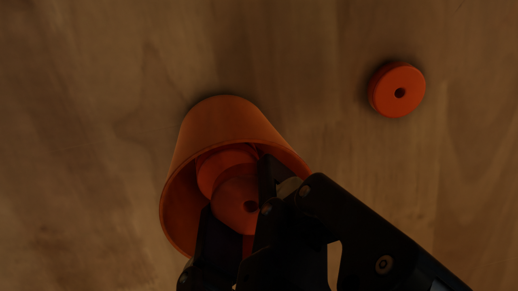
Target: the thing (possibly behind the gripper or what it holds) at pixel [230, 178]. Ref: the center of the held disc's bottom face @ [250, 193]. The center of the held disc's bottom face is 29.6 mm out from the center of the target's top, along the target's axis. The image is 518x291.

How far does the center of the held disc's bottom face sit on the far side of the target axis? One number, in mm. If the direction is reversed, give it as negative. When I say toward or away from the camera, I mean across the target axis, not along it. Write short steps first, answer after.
Leading end at [250, 193], target at [230, 178]
Gap along the axis ≈ 29.6 mm
Pushed straight on, it lands at [241, 161]
Its miss has a component of 13.0 px to the near side
Scale that way ≈ 1.53 px/mm
Offset = 13.0 / 1.53 = 8.5 mm
So: -8.5

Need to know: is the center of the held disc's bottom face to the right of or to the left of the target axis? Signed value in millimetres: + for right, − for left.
8.1

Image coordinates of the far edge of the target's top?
[236, 204]

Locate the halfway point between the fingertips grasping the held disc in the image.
[248, 190]

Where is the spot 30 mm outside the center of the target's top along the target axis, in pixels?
[237, 211]

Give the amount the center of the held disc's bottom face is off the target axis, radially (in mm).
11.8 mm
